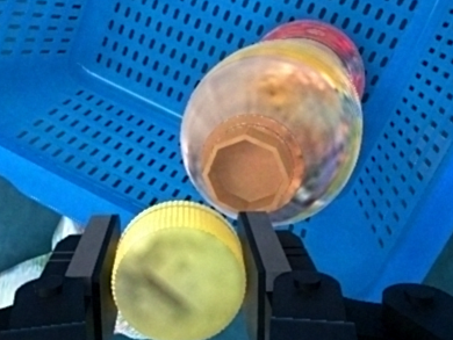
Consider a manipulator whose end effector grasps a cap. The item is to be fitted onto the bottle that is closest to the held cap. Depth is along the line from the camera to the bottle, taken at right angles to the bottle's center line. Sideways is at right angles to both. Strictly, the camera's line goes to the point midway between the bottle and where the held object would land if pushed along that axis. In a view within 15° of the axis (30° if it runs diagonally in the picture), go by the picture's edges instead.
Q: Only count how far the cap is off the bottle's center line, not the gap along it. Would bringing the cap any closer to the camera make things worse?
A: No
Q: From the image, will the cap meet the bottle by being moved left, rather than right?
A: No
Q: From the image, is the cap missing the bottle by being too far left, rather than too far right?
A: Yes
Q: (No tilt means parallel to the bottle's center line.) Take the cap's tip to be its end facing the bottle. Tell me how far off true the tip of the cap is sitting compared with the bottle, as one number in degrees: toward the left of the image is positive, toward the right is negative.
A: 14°
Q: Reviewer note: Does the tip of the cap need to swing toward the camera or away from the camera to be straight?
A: The tip needs to swing 7° toward the camera.
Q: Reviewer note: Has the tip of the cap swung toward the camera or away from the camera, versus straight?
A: The tip has swung 7° away from the camera.
